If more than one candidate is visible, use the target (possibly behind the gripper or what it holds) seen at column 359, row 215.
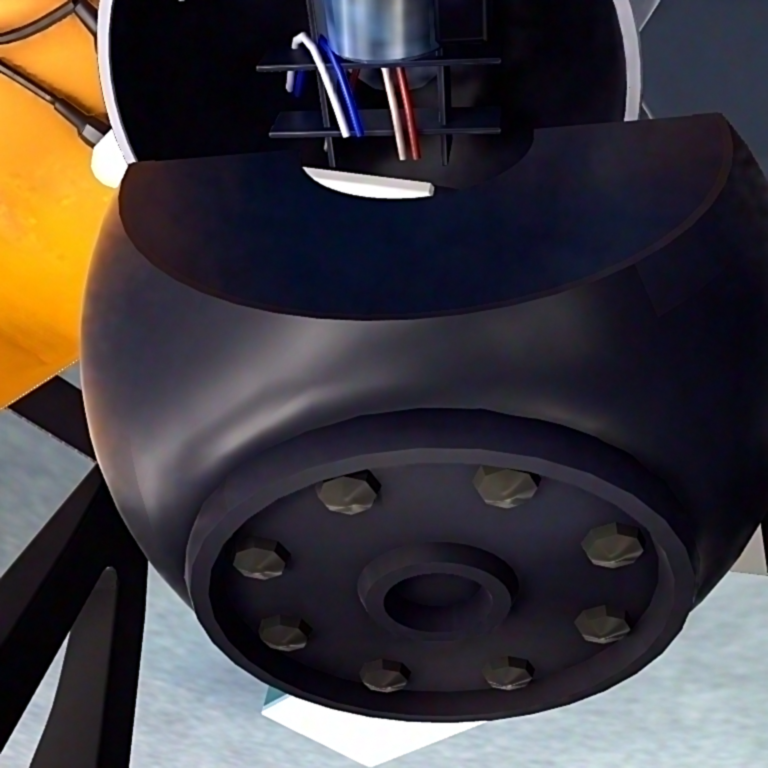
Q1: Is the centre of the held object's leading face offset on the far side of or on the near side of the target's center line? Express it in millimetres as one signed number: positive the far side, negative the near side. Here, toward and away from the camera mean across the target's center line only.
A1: -6.1

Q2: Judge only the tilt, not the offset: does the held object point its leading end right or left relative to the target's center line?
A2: left

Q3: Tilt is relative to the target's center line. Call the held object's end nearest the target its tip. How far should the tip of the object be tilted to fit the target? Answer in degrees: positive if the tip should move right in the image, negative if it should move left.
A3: +6°

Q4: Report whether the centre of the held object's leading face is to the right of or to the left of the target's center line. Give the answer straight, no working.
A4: right

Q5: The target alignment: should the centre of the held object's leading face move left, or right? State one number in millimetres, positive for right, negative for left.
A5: -18.0

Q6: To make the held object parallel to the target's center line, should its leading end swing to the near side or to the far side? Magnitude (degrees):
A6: near side, 2°

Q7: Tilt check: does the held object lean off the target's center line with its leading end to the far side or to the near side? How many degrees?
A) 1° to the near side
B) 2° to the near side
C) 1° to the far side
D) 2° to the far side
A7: D
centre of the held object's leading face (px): (433, 351)
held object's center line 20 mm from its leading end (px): (435, 443)
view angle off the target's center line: 32°
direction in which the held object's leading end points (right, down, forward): [0.03, -0.67, 0.75]

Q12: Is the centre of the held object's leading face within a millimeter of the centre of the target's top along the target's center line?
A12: no
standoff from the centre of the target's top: 43.0 mm
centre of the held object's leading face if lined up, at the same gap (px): (316, 354)
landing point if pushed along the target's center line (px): (454, 210)
